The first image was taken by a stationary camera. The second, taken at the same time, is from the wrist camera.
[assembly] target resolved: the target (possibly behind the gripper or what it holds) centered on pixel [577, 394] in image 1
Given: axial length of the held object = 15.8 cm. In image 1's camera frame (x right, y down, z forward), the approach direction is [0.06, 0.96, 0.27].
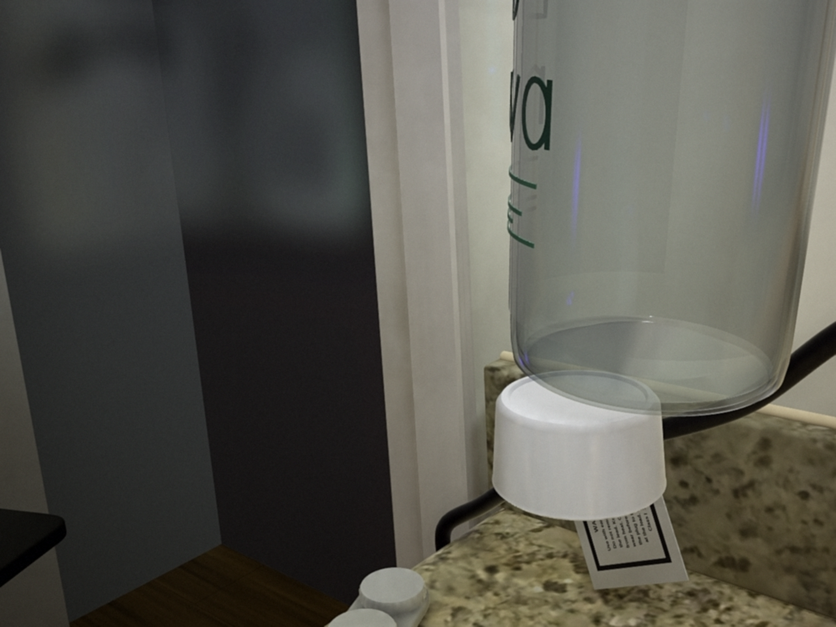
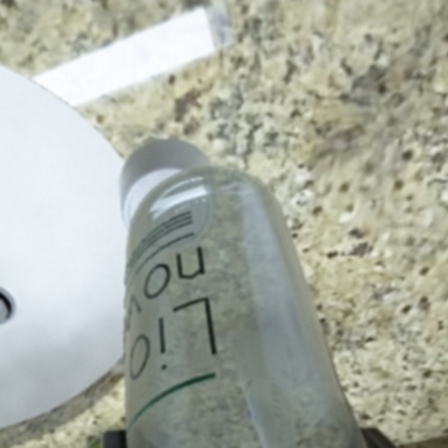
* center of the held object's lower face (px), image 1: (643, 364)
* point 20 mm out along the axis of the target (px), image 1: (576, 302)
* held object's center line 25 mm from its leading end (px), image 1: (653, 248)
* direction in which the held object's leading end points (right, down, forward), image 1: [0.00, 0.95, 0.32]
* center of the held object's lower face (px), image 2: (204, 234)
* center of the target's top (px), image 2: (168, 212)
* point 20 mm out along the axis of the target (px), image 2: (170, 241)
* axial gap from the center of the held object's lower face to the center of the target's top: 5 mm
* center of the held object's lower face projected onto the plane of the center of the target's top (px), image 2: (203, 226)
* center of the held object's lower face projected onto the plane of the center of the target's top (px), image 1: (643, 389)
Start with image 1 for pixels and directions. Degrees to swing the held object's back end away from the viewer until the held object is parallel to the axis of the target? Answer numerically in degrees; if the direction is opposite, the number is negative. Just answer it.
2
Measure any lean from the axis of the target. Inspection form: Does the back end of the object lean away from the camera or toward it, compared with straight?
The back end leans 2° toward the camera.
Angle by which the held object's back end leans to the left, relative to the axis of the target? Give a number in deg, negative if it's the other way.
-4
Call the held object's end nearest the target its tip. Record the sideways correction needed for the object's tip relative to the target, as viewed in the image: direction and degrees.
Right, 4°
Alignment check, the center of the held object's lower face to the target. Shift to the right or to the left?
left
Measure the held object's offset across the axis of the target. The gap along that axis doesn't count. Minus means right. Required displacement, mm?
14 mm
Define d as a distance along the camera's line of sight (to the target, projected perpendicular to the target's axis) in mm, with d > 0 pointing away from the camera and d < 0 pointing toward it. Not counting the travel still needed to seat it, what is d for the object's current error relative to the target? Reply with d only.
4
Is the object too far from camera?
Yes
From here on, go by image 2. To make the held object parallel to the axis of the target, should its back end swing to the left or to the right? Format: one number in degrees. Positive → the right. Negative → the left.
-1
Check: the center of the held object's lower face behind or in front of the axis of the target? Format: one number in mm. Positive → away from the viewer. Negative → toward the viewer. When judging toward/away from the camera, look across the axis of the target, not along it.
8
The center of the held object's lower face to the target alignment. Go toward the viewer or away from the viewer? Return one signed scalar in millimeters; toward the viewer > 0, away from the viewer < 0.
8
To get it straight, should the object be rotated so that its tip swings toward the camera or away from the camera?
Away from the camera
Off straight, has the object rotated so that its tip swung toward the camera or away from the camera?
Toward the camera
